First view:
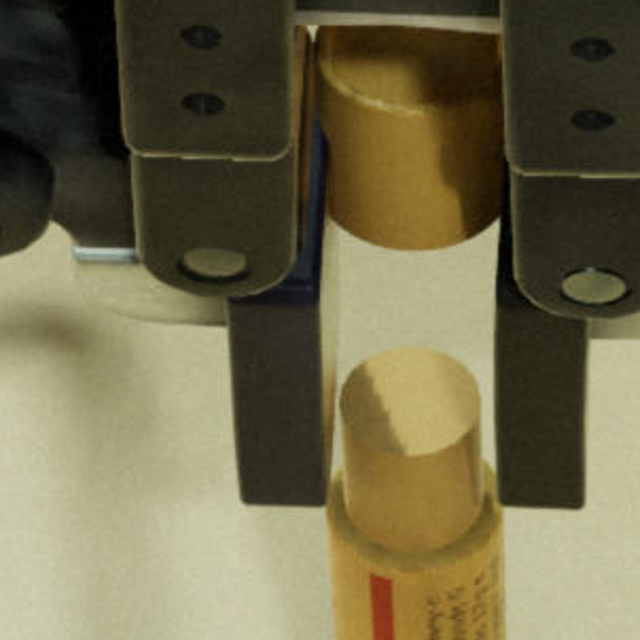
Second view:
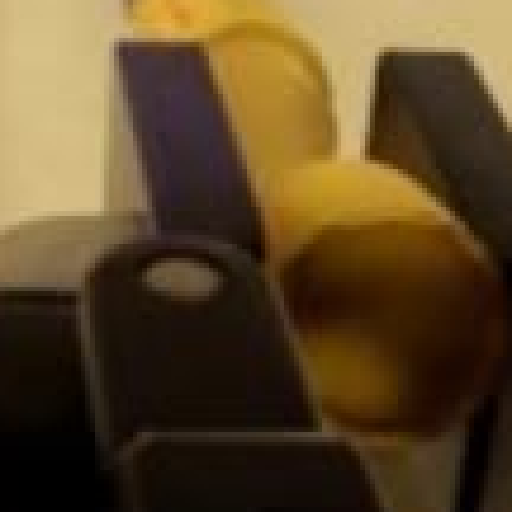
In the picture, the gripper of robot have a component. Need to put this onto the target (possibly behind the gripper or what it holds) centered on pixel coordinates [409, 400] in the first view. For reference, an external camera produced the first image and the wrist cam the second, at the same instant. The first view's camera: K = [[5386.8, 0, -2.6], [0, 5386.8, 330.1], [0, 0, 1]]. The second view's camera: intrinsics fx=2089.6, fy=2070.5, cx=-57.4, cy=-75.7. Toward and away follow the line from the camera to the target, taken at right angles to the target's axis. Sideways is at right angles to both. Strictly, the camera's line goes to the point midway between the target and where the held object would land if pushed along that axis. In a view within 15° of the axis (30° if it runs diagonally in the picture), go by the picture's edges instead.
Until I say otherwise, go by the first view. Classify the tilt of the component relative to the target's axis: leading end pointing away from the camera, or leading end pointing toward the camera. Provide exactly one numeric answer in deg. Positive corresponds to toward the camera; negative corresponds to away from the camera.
3.1
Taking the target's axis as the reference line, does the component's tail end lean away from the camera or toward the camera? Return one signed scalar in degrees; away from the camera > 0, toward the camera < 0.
3.1
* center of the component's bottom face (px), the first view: [414, 183]
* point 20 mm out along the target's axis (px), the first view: [402, 240]
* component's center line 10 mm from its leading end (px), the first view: [414, 91]
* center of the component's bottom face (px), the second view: [341, 266]
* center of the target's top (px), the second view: [267, 138]
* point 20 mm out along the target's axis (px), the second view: [304, 206]
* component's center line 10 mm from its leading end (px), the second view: [372, 305]
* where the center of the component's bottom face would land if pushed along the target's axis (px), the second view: [282, 159]
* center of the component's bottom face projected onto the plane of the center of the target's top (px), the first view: [424, 416]
